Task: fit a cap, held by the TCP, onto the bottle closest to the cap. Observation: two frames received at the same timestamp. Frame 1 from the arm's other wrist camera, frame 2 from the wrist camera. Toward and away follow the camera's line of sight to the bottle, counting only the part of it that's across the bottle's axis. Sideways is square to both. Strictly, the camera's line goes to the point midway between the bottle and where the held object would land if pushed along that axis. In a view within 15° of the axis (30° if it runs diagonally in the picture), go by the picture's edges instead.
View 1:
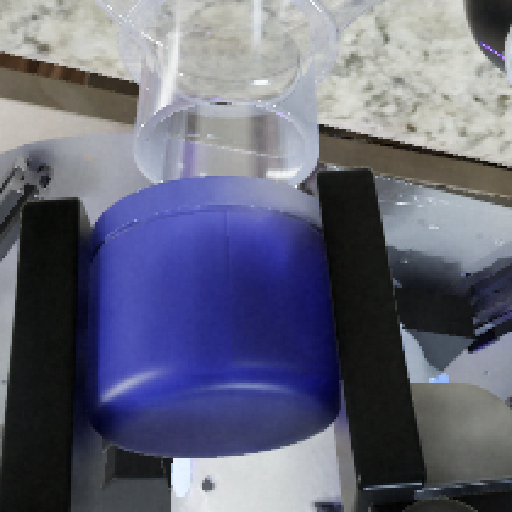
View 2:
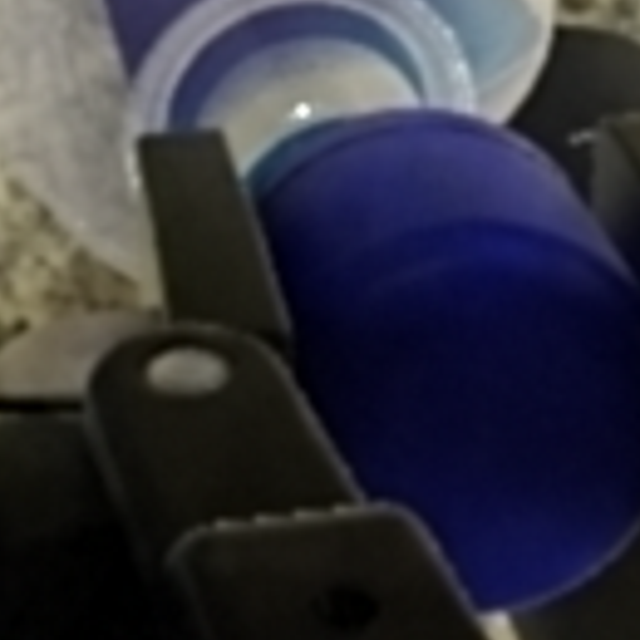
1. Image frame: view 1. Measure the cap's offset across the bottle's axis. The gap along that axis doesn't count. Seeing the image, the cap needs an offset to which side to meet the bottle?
The right
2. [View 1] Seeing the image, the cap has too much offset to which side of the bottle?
The left
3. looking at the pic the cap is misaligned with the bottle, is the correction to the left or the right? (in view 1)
to the right
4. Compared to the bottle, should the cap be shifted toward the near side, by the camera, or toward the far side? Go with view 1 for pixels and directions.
Toward the near side, 1 mm.
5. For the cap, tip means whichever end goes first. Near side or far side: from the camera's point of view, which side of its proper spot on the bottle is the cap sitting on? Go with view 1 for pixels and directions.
Far side
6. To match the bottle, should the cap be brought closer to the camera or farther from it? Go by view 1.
Closer
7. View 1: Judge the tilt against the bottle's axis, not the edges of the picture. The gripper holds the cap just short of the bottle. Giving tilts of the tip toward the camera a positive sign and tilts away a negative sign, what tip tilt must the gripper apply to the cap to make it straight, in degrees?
-5°
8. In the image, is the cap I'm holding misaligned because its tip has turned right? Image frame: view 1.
No
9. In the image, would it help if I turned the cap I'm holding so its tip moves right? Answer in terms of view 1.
Yes
